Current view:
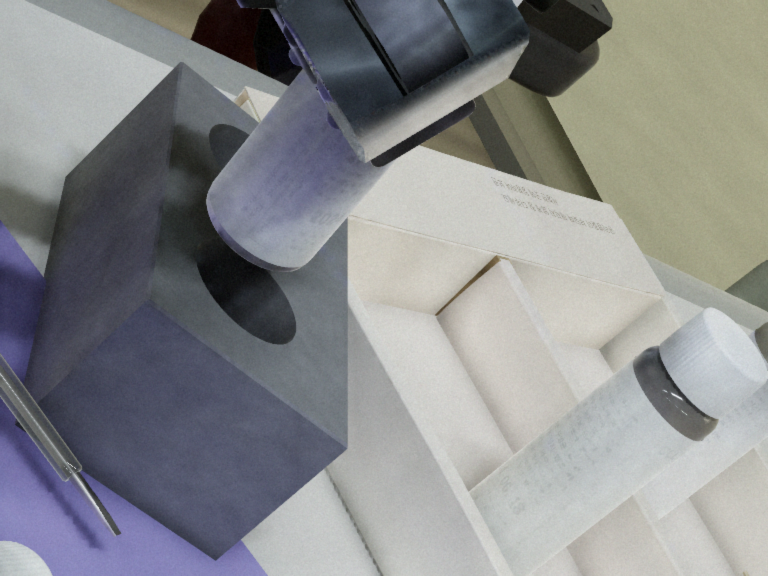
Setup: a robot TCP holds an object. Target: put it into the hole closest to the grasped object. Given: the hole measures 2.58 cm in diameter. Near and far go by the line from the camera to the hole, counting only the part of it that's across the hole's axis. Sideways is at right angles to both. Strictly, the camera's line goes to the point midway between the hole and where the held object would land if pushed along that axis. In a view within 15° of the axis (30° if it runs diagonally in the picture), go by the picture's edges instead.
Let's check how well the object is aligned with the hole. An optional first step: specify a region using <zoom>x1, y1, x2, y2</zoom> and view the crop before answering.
<zoom>60, 80, 430, 450</zoom>
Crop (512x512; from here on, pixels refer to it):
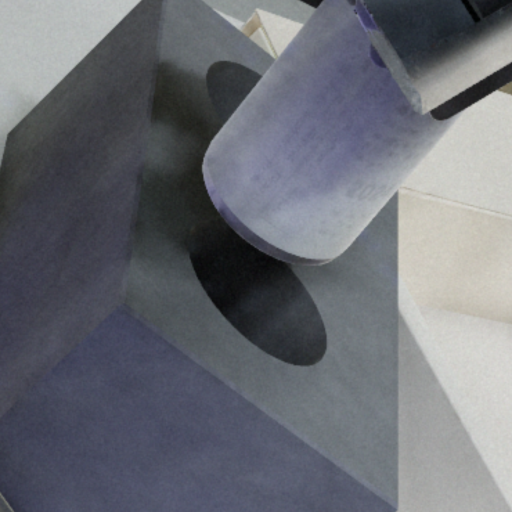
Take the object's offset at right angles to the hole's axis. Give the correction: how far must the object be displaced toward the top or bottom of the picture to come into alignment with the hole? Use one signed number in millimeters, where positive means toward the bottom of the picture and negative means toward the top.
+8 mm
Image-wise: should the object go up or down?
Down
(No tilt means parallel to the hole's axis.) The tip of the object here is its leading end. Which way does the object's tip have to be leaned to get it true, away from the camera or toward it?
Toward
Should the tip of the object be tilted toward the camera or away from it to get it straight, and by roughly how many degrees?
Toward the camera, 8.6°
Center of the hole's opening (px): (258, 292)
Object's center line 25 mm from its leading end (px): (369, 86)
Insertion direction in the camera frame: [-0.69, 0.61, 0.39]
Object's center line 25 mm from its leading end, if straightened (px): (392, 91)
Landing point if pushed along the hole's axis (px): (226, 246)
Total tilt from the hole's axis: 10.6°
